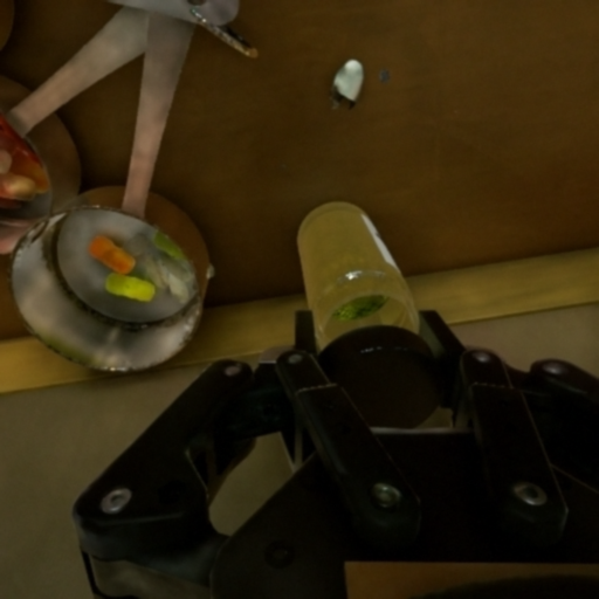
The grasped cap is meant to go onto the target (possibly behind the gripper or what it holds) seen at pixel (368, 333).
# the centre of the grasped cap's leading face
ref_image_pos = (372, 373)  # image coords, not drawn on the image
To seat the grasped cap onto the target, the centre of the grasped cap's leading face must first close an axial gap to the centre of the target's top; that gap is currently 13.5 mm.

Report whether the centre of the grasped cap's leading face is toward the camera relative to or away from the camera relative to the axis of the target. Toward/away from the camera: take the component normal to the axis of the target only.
away
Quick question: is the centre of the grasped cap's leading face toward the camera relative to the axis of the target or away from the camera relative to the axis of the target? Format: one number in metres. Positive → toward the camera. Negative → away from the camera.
-0.007
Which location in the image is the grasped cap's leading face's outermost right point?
(433, 356)
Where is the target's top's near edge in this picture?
(355, 293)
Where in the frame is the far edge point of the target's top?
(380, 368)
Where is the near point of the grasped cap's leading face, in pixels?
(357, 327)
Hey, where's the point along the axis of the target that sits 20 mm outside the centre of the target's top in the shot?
(381, 369)
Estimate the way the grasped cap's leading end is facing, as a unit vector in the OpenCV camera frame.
[-0.04, -0.55, 0.83]
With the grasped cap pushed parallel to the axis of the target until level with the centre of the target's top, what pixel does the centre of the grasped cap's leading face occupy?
(364, 349)
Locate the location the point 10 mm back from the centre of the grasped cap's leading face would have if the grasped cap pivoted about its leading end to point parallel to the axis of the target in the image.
(379, 393)
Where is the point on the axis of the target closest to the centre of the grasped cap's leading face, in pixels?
(377, 357)
